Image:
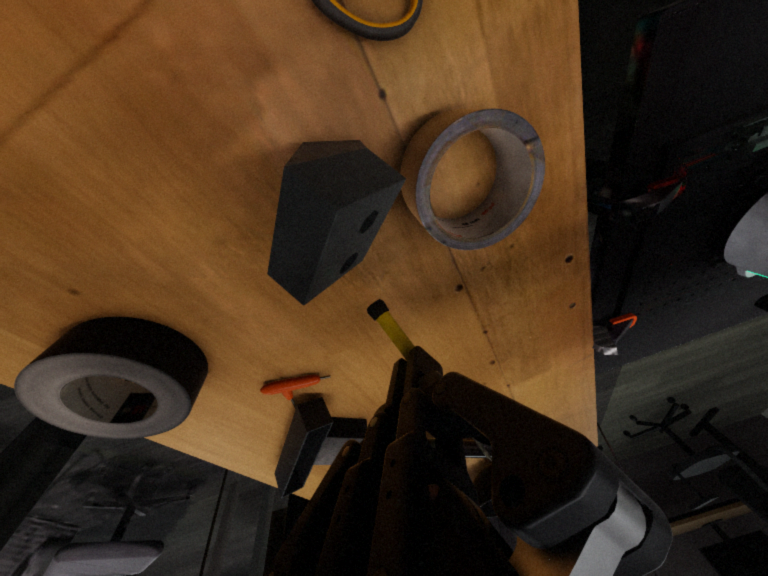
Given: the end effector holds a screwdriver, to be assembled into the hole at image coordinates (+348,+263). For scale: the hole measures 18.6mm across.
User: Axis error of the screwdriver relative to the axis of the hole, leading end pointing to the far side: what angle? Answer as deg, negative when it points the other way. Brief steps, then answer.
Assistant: If it were straight, the screwdriver would be seen about 86° from end-on
It's seen about 79° from end-on
Its rear end leans 86 - 79 = 7° to the near side, so its leading end points to the far side
Answer: 7

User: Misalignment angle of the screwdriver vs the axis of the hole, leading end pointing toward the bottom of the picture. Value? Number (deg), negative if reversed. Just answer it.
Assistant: -12

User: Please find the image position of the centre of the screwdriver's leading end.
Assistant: (373, 304)

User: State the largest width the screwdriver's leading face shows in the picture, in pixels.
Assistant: 19

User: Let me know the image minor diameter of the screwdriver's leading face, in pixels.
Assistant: 4

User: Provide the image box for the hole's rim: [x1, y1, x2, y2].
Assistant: [339, 252, 357, 273]

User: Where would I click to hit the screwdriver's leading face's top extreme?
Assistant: (381, 298)

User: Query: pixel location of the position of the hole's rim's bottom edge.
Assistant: (340, 273)

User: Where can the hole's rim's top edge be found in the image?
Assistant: (357, 252)

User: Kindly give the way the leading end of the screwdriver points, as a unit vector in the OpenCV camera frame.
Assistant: [-0.60, -0.77, 0.21]

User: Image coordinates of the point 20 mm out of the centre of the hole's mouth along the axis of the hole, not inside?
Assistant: (370, 281)

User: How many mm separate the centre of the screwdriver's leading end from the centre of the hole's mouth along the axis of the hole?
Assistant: 32.4 mm

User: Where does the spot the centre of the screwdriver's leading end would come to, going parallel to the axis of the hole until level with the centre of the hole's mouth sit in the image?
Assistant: (335, 272)
